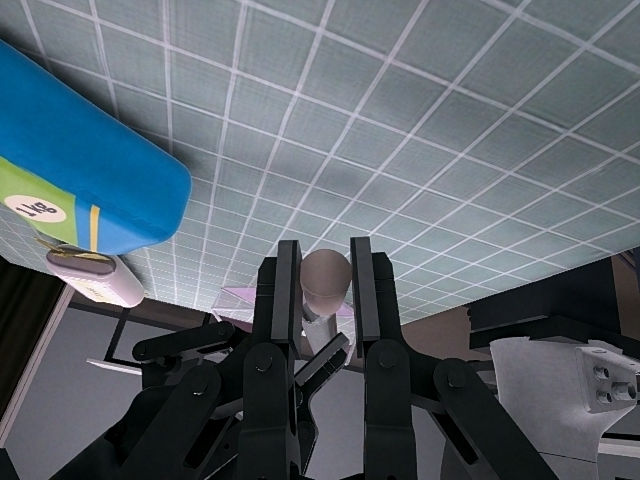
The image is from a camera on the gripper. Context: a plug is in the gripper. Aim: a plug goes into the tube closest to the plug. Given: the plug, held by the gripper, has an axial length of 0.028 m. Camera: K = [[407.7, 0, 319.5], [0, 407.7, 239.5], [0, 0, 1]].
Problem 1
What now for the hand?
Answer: Tilt the plug's tail end 4° left and 3° toward the camera, pivoting on its leading end. Shift the plug 4.8 mm left and 4.4 mm away from the camera. Then guide it straight in.
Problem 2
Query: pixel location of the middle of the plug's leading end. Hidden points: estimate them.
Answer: (324,298)
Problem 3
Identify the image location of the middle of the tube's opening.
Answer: (314,304)
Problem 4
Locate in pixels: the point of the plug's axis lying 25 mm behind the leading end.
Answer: (325,274)
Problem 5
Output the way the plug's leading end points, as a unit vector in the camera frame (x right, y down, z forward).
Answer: [0.00, 0.48, 0.88]
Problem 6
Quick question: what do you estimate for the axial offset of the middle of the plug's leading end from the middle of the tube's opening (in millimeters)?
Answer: 20.3 mm
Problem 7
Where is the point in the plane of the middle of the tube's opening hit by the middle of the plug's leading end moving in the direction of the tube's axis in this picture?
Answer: (326,311)
